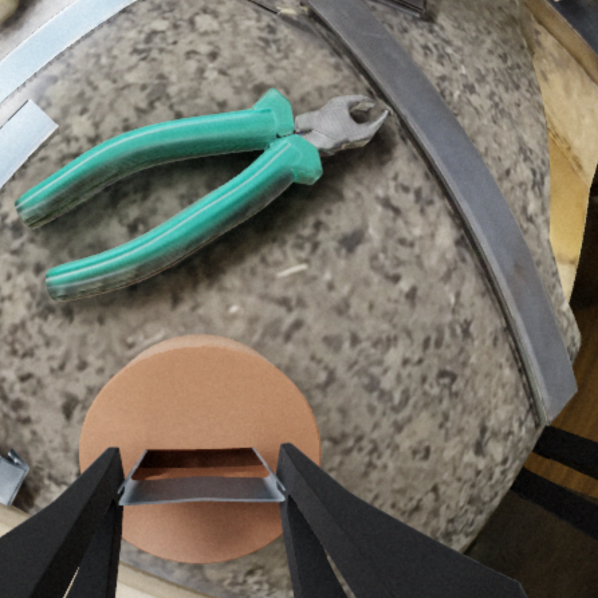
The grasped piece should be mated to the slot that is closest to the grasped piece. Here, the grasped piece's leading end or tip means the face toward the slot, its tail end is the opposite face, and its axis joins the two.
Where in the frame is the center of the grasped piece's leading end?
(200, 465)
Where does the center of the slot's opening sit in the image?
(200, 467)
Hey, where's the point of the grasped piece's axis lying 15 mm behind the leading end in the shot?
(200, 478)
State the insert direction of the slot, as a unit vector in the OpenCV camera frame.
[-0.01, -0.03, 1.00]
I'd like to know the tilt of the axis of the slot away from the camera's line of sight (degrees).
23.5 degrees
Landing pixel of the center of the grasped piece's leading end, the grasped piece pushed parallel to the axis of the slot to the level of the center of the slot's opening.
(200, 462)
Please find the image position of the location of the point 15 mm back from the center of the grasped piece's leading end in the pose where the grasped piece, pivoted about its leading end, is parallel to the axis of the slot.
(200, 486)
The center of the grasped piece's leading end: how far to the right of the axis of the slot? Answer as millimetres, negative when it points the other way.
0.0
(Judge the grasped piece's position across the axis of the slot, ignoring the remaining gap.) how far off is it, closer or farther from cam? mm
closer, 1.8 mm
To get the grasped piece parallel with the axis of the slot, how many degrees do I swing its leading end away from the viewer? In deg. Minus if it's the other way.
-9.2
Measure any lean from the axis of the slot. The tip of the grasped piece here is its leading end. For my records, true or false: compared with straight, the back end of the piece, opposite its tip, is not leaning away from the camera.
True
